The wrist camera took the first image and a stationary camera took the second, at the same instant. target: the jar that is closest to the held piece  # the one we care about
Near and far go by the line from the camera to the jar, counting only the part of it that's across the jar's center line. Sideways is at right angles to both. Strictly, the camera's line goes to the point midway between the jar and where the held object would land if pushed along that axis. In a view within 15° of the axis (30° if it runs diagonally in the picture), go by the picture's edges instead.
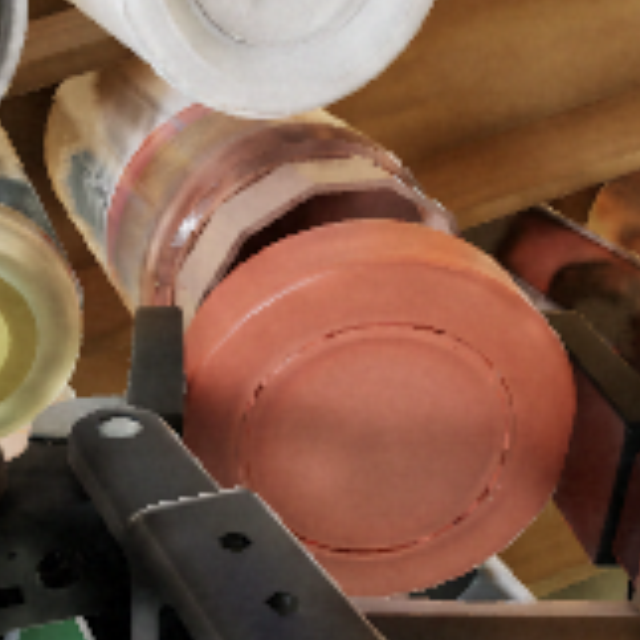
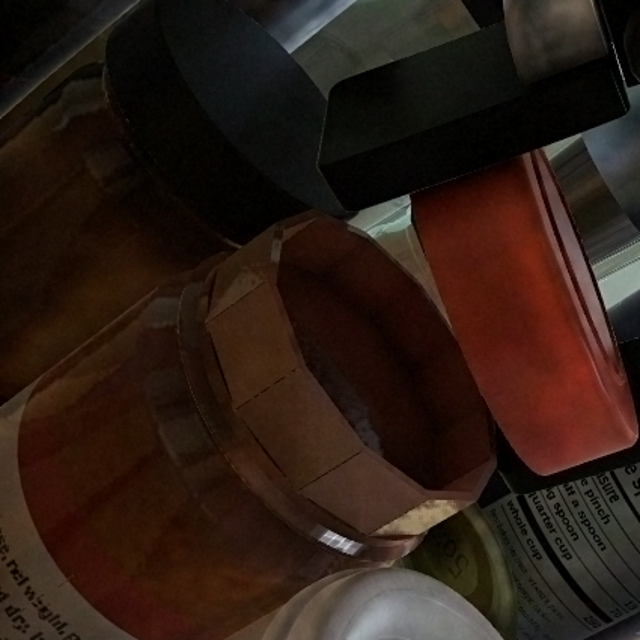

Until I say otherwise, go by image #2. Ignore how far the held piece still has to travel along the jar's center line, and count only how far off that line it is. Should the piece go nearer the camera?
Yes
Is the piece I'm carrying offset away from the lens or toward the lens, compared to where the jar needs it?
It's offset away from the lens.
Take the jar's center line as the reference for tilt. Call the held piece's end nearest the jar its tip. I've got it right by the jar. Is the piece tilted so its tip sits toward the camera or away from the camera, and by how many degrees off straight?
Tip toward the camera, 8.8°
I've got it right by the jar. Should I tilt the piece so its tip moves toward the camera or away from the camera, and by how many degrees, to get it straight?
Tip away from the camera, 8.8°
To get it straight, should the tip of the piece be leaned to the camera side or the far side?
Lean it 8.8° to the far side.
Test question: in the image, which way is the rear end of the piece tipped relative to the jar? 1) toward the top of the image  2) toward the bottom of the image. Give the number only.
2
